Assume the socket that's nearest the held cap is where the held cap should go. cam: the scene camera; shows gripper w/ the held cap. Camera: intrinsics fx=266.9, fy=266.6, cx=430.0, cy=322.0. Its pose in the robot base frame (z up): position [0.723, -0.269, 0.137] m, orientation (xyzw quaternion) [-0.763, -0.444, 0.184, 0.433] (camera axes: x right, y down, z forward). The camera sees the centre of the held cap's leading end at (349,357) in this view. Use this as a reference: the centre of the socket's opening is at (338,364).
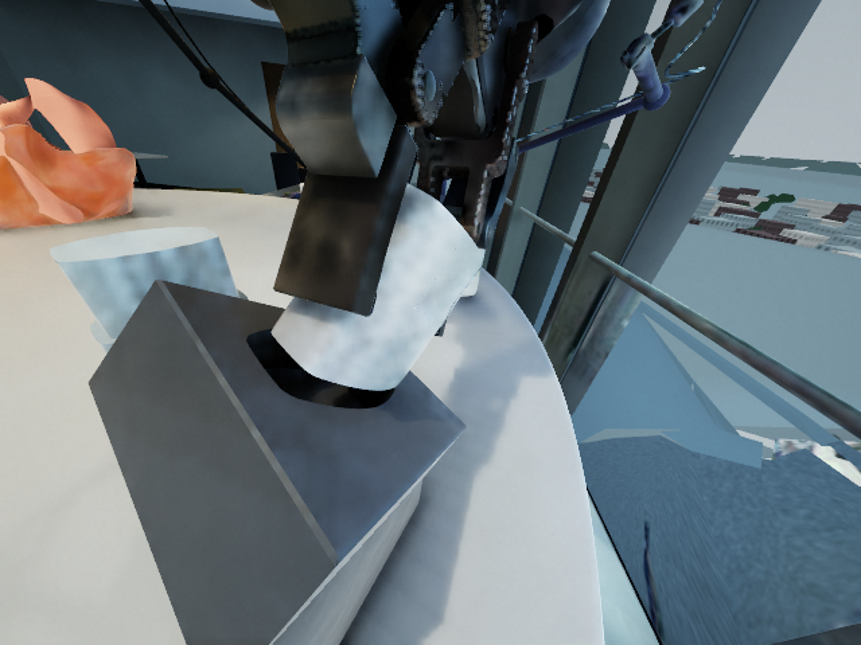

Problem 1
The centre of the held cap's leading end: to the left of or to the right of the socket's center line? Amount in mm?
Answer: right, 1 mm
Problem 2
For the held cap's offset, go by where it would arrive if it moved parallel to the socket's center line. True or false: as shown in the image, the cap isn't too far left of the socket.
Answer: True
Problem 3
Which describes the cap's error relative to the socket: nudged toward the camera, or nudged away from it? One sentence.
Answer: It's nudged away from the camera.
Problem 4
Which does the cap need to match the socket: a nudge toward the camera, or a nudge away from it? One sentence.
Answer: It needs a nudge toward the camera.
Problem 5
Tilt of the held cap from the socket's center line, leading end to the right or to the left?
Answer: right
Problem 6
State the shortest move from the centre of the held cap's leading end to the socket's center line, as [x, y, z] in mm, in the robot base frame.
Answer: [0.6, -1.6, 1.3]
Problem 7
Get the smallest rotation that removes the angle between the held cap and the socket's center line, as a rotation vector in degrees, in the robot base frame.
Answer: [-1, 3, -2]
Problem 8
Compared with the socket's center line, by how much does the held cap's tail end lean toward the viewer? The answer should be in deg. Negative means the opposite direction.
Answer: -2.4
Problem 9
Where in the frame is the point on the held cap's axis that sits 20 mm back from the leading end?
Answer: (388,301)
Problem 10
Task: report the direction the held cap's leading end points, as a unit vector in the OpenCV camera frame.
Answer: [-0.58, 0.81, 0.07]
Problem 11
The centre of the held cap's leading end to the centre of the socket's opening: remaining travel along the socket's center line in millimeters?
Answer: 3 mm
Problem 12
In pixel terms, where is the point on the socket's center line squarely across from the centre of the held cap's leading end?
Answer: (344,356)
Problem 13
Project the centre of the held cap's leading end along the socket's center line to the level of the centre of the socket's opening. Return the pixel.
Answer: (343,365)
